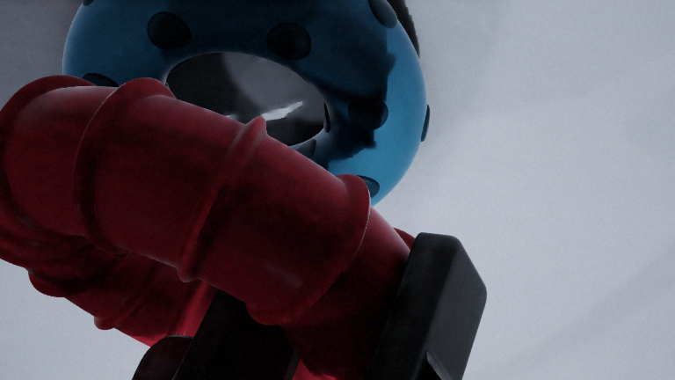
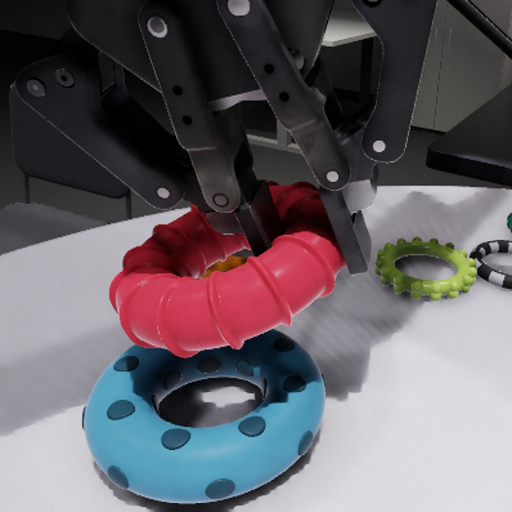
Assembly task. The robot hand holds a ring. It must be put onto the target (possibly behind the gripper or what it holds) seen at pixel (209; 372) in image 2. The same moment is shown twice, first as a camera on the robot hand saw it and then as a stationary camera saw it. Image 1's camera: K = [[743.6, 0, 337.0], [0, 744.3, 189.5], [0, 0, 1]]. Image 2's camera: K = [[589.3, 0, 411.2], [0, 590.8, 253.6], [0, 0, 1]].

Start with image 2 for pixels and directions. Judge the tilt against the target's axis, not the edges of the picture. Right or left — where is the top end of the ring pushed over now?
It is pushed over to the left.

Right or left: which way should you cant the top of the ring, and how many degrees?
Right, 20 degrees

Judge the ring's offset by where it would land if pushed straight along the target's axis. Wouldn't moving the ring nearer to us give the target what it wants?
Yes

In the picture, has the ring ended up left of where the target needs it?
No
